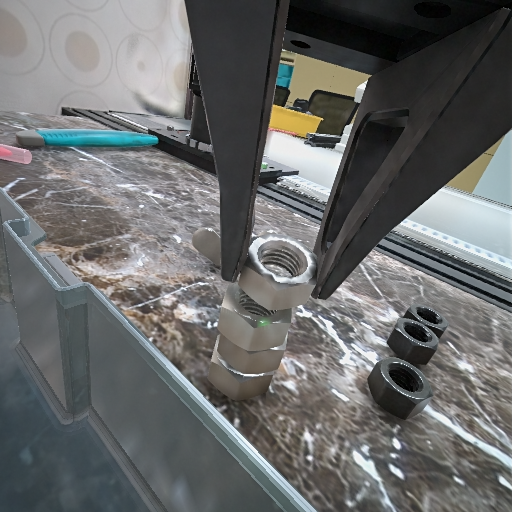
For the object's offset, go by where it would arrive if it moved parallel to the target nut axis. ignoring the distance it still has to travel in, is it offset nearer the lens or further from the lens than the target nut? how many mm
further from the lens, 4.6 mm

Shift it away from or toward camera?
Toward

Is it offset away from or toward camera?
Away

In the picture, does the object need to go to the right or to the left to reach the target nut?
It needs to go to the left.

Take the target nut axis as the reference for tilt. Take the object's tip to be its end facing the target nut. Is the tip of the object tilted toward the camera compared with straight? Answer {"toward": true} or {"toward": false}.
{"toward": false}
